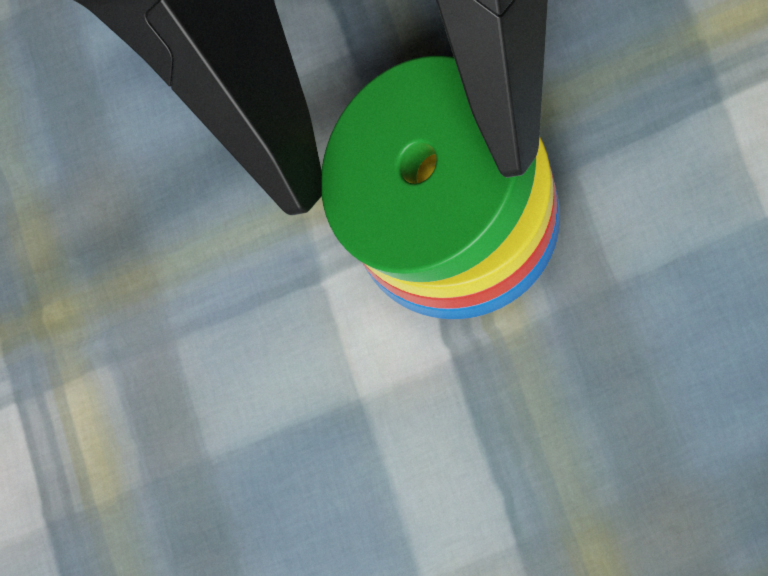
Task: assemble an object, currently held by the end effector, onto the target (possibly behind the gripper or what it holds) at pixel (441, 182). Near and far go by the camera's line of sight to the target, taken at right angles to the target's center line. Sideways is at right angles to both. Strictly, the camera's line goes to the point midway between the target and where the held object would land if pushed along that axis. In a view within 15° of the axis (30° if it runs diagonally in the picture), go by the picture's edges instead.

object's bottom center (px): (436, 174)
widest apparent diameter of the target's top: 220 px
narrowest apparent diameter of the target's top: 204 px
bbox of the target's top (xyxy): [334, 80, 550, 287]
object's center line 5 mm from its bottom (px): (423, 166)
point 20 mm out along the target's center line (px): (427, 148)
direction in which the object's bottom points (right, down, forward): [0.50, 0.25, 0.83]
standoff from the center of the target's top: 12.2 mm
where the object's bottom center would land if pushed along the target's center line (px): (444, 195)

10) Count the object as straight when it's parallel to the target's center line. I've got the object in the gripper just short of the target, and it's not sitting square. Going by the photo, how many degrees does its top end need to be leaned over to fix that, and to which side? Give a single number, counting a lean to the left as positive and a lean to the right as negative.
-20°

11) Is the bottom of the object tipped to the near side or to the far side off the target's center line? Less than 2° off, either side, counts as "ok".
near side

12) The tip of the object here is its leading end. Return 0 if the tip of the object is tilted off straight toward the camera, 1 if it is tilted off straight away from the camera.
0

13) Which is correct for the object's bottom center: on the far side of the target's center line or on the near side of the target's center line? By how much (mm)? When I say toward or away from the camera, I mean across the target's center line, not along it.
near side, 2.6 mm

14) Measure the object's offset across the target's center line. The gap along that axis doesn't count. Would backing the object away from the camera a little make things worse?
No
